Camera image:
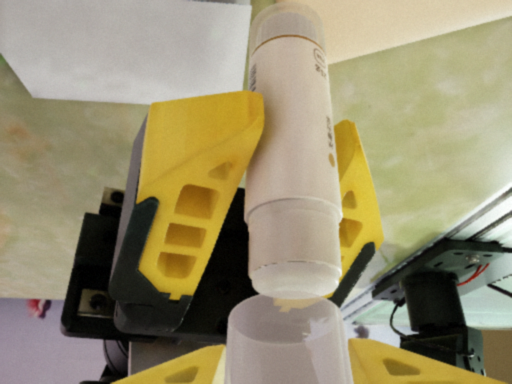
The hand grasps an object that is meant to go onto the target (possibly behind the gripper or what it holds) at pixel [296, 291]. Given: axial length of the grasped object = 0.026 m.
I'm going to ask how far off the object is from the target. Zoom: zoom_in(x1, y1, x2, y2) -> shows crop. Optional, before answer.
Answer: zoom_in(190, 184, 390, 384)
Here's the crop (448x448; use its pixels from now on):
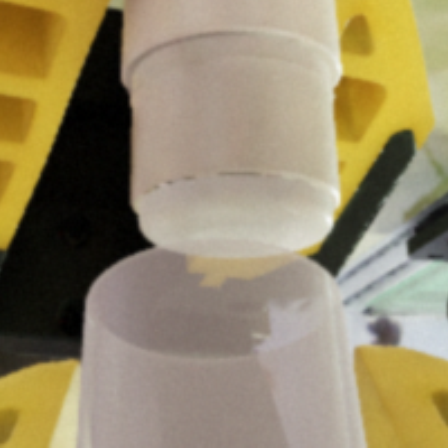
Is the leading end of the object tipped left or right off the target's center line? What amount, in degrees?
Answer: Left, 1 deg
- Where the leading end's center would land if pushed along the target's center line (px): (210, 233)
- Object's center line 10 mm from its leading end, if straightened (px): (217, 413)
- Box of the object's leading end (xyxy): [85, 236, 340, 361]
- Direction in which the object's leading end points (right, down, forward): [0.00, -0.71, 0.70]
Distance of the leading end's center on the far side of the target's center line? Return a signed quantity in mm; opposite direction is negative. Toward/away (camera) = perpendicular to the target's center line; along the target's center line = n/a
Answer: -2.6
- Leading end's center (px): (212, 305)
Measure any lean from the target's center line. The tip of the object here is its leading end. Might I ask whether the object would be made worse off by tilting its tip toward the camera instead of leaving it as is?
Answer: No
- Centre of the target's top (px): (237, 240)
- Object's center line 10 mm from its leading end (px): (217, 405)
